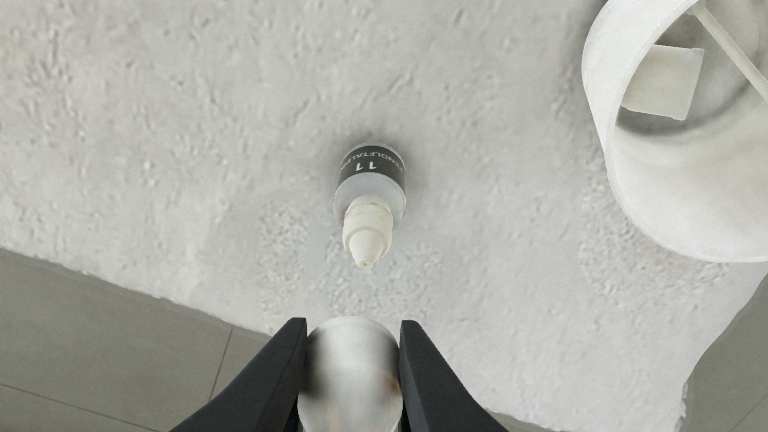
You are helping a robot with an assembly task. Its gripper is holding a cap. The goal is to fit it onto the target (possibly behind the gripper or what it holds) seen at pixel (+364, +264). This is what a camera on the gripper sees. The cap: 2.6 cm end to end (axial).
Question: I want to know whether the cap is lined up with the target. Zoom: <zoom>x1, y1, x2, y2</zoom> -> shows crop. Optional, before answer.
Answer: <zoom>180, 122, 490, 432</zoom>
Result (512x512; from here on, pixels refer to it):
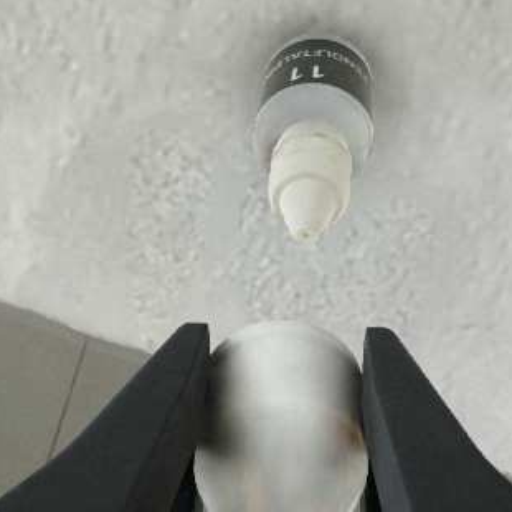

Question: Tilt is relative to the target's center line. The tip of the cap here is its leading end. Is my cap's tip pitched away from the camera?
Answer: Yes.

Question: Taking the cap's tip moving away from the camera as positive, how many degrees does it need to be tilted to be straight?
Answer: -6.5°

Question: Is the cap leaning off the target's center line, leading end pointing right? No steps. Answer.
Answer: No

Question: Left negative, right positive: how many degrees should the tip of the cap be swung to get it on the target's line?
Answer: 5.0°

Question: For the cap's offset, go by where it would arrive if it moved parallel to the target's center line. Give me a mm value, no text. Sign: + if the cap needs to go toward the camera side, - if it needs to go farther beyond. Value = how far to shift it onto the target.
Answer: -2
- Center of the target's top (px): (304, 235)
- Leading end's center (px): (281, 386)
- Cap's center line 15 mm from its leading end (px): (281, 474)
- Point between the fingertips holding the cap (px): (286, 364)
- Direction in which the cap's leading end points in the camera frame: [-0.05, -0.40, 0.91]
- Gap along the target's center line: 36 mm
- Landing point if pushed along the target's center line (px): (305, 222)
